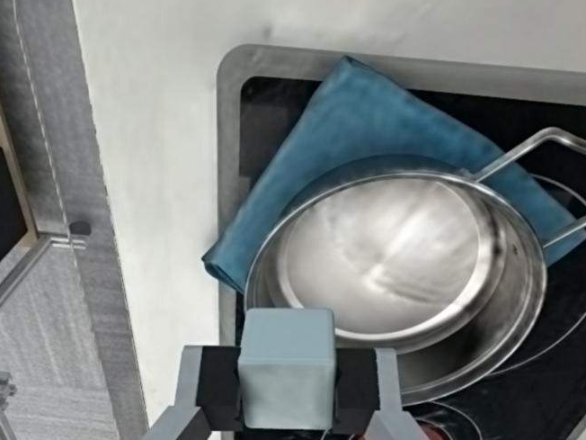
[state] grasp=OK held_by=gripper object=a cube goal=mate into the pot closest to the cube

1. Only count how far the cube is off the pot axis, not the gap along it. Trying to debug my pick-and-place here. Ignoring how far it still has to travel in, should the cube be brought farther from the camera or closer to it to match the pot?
Farther

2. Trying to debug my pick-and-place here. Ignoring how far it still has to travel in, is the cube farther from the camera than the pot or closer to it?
Closer

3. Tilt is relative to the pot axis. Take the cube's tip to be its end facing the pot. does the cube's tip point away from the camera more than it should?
yes

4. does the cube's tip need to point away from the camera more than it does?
no

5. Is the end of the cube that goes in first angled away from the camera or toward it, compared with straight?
away

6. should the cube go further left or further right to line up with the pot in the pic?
further right
